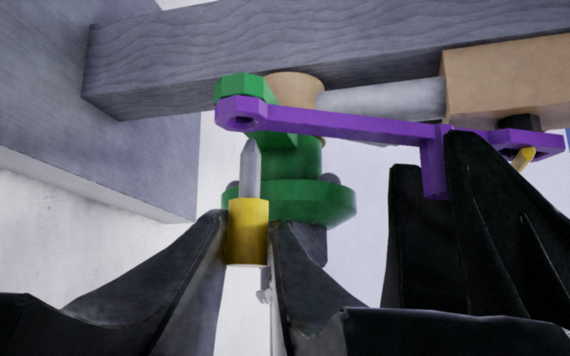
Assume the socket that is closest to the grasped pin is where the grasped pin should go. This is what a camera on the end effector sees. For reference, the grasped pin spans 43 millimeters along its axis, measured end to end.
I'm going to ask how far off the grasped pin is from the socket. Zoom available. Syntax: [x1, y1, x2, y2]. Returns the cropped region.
[180, 90, 310, 220]
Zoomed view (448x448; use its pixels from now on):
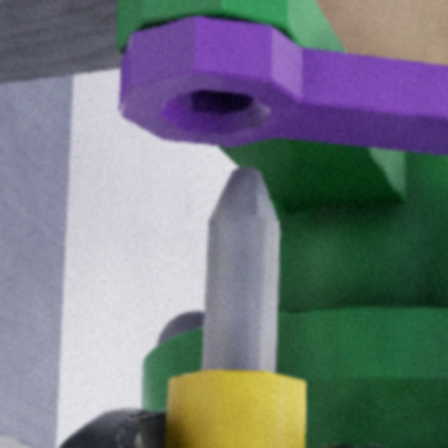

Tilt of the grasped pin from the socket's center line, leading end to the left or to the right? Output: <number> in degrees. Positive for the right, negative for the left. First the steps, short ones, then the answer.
Leading end at (246, 170)
20 mm back along its center line: (239, 364)
If it were straight, that would be at (243, 364)
The difference has a component of 3.9 px to the left
At about 10.35 px/mm, that's 3.9 / 10.35 = 0.4 mm
Its back end leans asin(0.4 / 20) = 1° that way, so its leading end points to the right
So: 1

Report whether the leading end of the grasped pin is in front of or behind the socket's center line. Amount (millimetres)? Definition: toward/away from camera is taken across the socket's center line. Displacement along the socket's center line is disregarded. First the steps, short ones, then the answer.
Leading end at (246, 170), socket at (214, 111)
Gap along the axis ≈ 5.4 mm
Pushed straight in, it lands at (247, 120)
Its miss has a component of 7.7 px away from the viewer
Scale that way ≈ 3.77 px/mm
Offset = 7.7 / 3.77 = 2.0 mm
So: 2.0 mm behind

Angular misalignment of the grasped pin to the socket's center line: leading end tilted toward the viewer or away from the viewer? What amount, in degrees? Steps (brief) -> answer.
If it were straight, the grasped pin would be seen about 70° from end-on
It's seen about 70° from end-on
Its back end leans 70 - 70 = 0°
So: 0 degrees

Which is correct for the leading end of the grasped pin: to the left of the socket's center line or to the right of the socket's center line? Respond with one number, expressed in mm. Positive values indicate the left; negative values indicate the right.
-3.3

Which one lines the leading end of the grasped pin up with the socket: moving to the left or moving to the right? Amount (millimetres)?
3.3 mm left
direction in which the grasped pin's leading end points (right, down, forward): [0.01, -0.96, 0.27]
